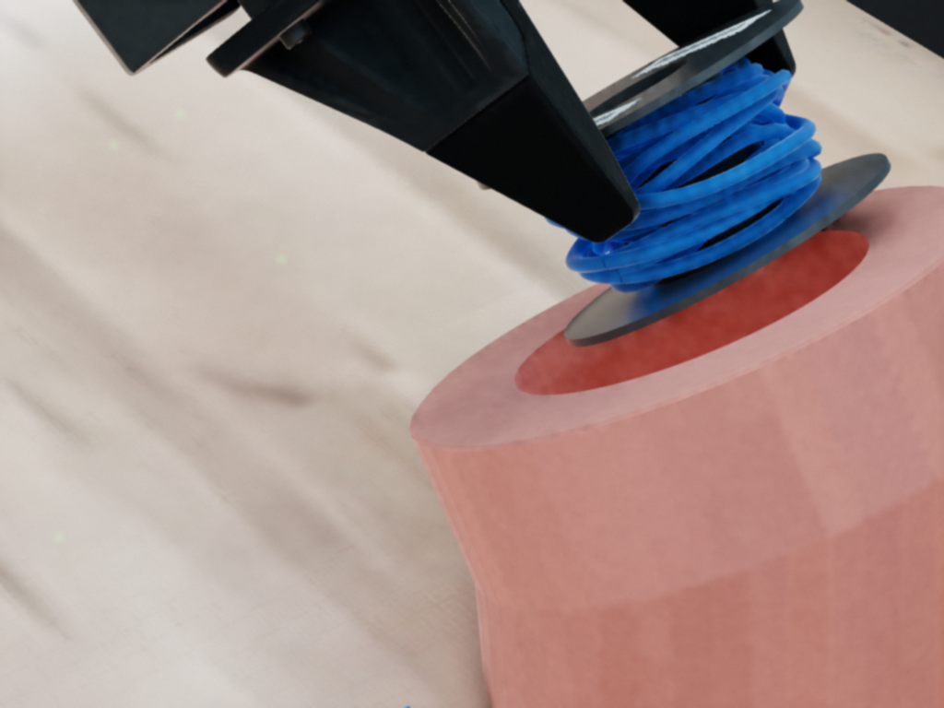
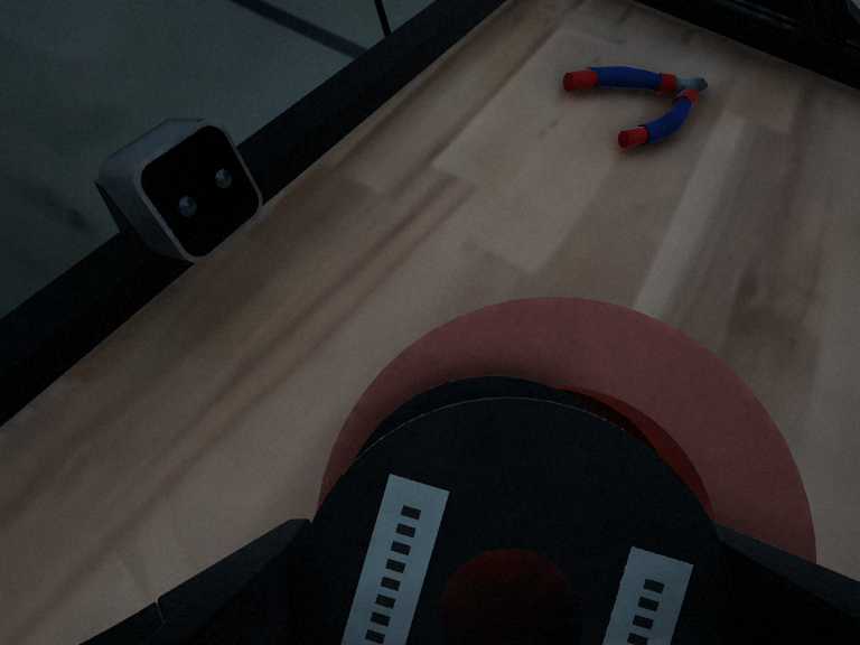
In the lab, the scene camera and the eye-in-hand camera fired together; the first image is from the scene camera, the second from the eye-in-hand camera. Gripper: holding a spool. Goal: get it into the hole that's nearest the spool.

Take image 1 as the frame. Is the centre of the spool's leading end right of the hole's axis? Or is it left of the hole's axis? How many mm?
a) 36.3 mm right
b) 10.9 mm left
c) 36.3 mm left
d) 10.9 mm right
d
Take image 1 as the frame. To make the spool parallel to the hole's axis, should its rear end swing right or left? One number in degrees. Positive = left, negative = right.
-7
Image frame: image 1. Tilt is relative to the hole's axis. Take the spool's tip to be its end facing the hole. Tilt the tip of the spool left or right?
Left
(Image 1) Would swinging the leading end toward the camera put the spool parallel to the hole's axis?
no
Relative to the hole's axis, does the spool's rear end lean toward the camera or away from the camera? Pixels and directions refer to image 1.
away
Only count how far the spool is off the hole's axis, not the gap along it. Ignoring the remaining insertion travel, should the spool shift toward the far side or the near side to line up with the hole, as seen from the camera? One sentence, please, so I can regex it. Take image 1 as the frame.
It should shift toward the near side.
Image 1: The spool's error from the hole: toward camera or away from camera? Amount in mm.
Away from camera, 11.7 mm.
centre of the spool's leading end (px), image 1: x=728, y=252
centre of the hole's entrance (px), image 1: x=690, y=310
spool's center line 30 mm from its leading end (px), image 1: x=652, y=118
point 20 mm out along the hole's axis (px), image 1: x=651, y=215
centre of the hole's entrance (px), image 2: x=559, y=541
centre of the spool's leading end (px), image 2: x=493, y=531
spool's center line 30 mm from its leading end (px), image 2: x=506, y=599
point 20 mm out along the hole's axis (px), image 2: x=578, y=567
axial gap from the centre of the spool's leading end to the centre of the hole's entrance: 5.1 mm
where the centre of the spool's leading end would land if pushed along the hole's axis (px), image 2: x=492, y=526
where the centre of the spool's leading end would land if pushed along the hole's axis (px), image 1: x=737, y=276
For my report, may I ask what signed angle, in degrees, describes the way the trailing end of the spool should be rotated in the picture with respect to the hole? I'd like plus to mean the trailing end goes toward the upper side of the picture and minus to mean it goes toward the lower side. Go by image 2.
+8°
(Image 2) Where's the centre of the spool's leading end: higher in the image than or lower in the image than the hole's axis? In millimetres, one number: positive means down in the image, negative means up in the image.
-3.2
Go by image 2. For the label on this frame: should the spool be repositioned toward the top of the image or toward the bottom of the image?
Bottom
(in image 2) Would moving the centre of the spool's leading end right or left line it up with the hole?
right
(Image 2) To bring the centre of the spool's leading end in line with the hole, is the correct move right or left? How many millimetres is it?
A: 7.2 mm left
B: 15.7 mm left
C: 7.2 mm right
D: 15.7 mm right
D
